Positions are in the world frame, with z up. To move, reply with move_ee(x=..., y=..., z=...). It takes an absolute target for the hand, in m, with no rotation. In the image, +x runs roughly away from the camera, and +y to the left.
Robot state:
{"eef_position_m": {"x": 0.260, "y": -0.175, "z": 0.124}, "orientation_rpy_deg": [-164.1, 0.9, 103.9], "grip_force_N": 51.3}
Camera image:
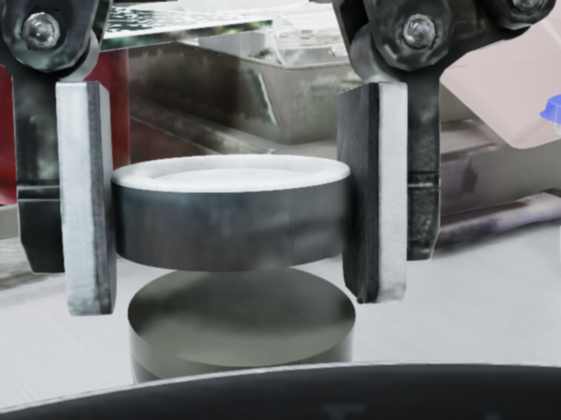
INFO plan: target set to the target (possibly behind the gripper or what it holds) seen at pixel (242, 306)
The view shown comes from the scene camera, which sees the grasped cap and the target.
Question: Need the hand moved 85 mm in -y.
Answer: move_ee(x=0.260, y=-0.260, z=0.124)
